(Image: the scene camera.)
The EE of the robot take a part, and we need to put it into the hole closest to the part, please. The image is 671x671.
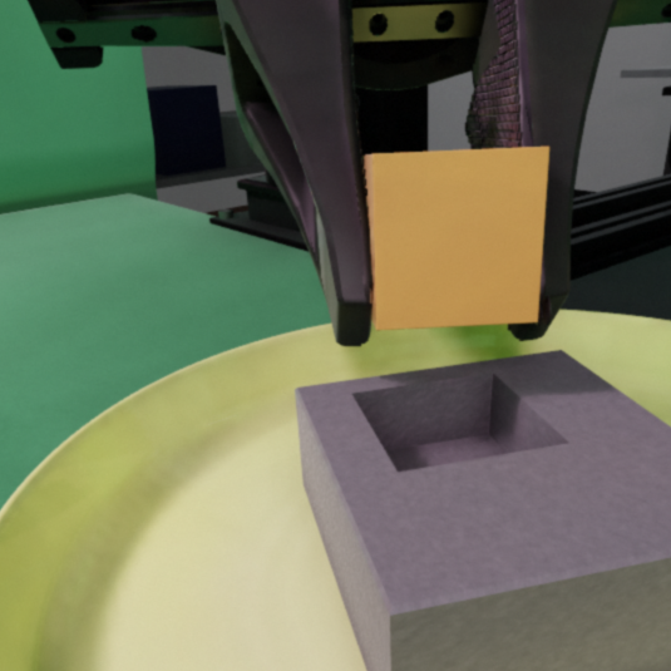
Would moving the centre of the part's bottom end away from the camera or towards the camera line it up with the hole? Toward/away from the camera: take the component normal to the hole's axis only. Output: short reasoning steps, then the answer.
Lower end at (441, 310), hole at (451, 416)
Gap along the axis ≈ 14.3 mm
Pushed straight in, it lands at (440, 375)
Its miss has a component of 40.5 px away from the camera
Scale that way ≈ 2.19 px/mm
Offset = 40.5 / 2.19 = 18.5 mm
So: towards
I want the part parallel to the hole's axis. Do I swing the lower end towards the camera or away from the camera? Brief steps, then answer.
Lower end at (441, 310)
20 mm back along its center line: (443, 206)
If it were straight, that would be at (444, 207)
The difference has a component of 2.7 px away from the camera
At about 1.06 px/mm, that's 2.7 / 1.06 = 2.5 mm
Its tail end leans asin(2.5 / 20) = 7° that way, so its lower end points towards the camera
So: away
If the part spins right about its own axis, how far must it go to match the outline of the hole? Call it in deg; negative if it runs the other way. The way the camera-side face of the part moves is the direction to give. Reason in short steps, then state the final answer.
Across its lower end, its midline runs from (368, 314) to (514, 306)
Matched to the hole, that would run from (371, 316) to (509, 304)
So it's rolled about 10° left
So: 10
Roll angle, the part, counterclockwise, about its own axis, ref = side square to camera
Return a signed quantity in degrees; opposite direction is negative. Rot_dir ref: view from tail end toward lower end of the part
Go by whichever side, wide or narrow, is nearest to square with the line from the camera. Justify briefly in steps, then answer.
Across its lower end, its midline runs from (368, 314) to (514, 306)
Square to the camera, that would run from (368, 311) to (517, 309)
So it's rolled about 11° counterclockwise
So: 11
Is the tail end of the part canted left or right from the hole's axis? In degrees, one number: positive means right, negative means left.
-1
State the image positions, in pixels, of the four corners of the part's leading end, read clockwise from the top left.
(362, 300), (495, 293), (538, 322), (376, 330)
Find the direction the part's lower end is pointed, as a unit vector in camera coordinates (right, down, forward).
[0.04, 0.93, 0.36]
